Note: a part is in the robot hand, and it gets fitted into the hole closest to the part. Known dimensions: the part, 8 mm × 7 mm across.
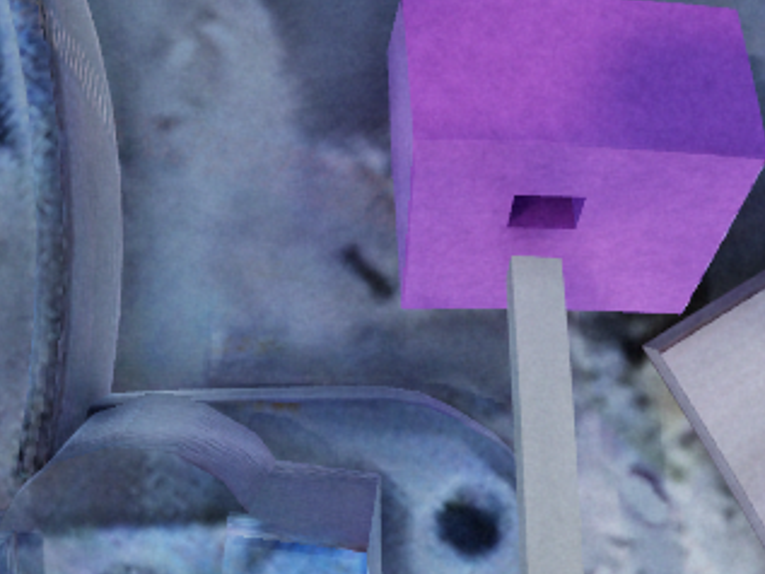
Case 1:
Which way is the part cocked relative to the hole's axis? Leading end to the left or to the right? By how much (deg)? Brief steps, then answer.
Leading end at (533, 269)
50 mm back along its center line: (549, 548)
If it were straight, that would be at (557, 560)
The difference has a component of 6.2 px to the left
At about 6.75 px/mm, that's 6.2 / 6.75 = 0.9 mm
Its back end leans asin(0.9 / 50) = 1° that way, so its leading end points to the right
=> right, 1 degree
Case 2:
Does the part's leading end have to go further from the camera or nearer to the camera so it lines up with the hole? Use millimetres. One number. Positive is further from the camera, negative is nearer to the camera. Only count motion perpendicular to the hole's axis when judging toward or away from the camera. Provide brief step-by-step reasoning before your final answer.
Leading end at (533, 269), hole at (545, 212)
Gap along the axis ≈ 7.0 mm
Pushed straight in, it lands at (529, 232)
Its miss has a component of 19.4 px further from the camera
Scale that way ≈ 3.08 px/mm
Offset = 19.4 / 3.08 = 6.3 mm
=> -6.3
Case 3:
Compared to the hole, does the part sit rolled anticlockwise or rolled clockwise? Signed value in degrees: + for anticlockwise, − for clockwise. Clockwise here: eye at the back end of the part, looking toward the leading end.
-1
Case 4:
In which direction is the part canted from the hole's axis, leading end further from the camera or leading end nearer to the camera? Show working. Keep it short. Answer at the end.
Leading end at (533, 269)
50 mm back along its center line: (549, 548)
If it were straight, that would be at (557, 560)
The difference has a component of 10.4 px nearer to the camera
At about 1.8 px/mm, that's 10.4 / 1.8 = 5.8 mm
Its back end leans asin(5.8 / 50) = 7° that way, so its leading end points further from the camera
=> further
